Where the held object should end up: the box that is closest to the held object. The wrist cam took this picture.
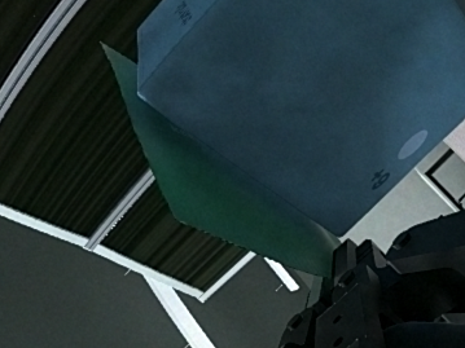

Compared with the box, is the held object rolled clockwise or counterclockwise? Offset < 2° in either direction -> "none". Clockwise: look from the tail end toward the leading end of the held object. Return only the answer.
clockwise
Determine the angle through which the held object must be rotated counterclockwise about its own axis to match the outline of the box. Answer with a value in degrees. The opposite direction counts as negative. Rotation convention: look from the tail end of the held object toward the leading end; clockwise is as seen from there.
11.5
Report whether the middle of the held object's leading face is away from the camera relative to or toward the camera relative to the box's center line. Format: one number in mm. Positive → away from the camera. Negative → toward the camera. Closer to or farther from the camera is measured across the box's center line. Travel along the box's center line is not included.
-8.8
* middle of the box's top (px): (230, 130)
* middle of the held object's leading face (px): (250, 169)
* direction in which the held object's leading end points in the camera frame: [0.70, -0.70, -0.12]
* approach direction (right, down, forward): [0.71, -0.70, -0.12]
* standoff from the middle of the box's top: 3.0 mm
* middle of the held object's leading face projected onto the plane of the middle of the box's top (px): (256, 162)
